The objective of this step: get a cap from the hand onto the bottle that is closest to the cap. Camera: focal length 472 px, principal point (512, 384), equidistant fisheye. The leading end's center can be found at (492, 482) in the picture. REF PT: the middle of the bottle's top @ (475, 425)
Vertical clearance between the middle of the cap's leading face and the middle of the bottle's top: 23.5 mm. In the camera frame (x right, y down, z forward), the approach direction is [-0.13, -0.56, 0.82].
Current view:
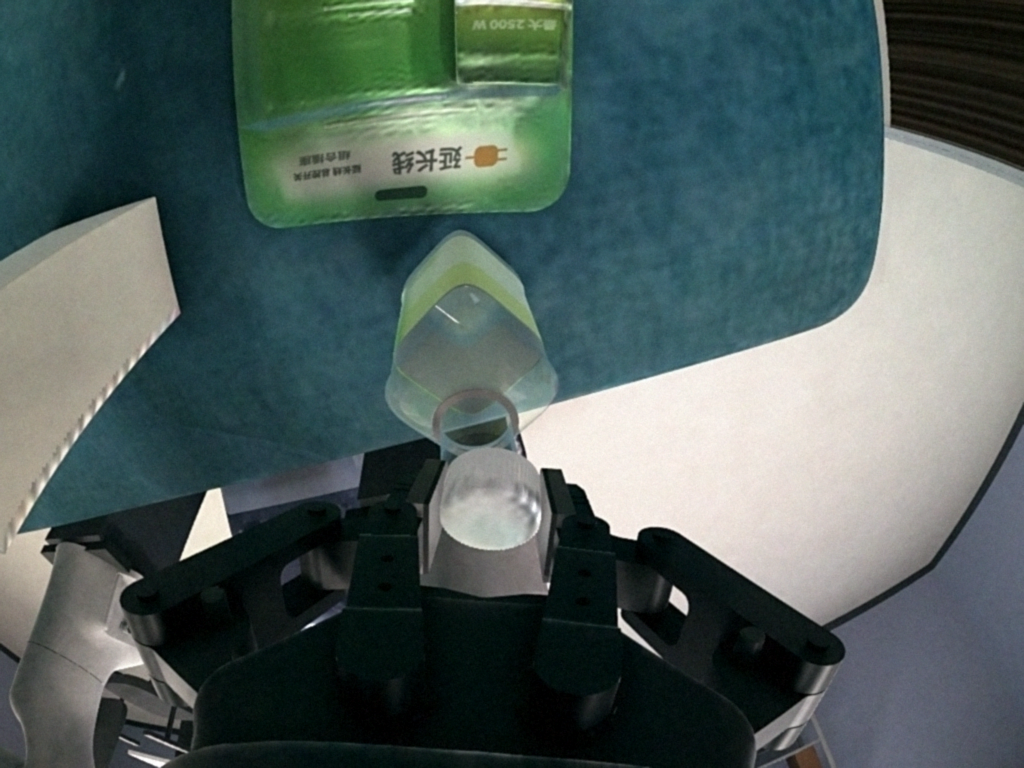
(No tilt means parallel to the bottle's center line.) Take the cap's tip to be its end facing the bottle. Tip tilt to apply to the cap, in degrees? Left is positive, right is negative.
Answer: +9°

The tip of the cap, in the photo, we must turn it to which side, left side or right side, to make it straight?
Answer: left

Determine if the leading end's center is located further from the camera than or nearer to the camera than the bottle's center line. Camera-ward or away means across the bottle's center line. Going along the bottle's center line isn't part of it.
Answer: Further

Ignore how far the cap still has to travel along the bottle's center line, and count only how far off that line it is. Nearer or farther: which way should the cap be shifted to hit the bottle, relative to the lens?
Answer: Nearer

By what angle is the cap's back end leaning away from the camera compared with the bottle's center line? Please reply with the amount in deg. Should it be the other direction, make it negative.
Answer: -1
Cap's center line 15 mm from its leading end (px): (490, 516)
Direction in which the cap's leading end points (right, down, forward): [0.03, -0.56, 0.83]
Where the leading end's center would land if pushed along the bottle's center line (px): (486, 437)
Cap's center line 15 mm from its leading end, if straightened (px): (497, 516)
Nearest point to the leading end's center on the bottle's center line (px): (480, 471)
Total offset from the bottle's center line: 6.9 mm
